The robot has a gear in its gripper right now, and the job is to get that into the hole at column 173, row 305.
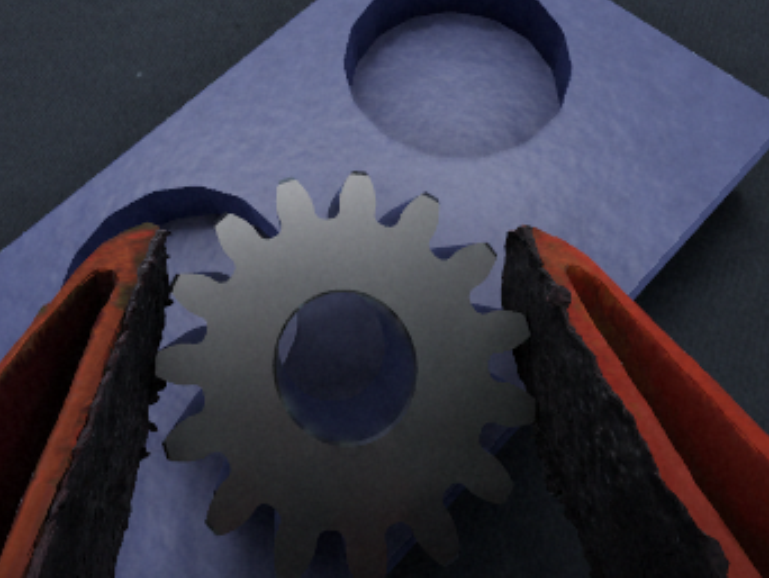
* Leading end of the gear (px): (330, 342)
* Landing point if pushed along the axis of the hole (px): (341, 363)
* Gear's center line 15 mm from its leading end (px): (338, 354)
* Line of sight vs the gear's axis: 6°

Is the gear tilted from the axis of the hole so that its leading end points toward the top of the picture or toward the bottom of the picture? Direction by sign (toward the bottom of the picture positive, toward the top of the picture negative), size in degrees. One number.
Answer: -17
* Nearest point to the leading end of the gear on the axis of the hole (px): (144, 278)
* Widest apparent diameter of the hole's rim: 271 px
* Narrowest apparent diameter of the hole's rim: 236 px

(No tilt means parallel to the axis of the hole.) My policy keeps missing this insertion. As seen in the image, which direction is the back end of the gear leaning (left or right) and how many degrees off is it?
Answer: Right, 8 degrees

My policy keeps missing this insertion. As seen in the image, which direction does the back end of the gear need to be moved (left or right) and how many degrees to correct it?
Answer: Left, 8 degrees

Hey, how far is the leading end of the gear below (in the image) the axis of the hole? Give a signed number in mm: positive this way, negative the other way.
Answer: 10

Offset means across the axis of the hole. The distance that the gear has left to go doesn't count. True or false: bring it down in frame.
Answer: False
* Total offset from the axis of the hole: 30 mm
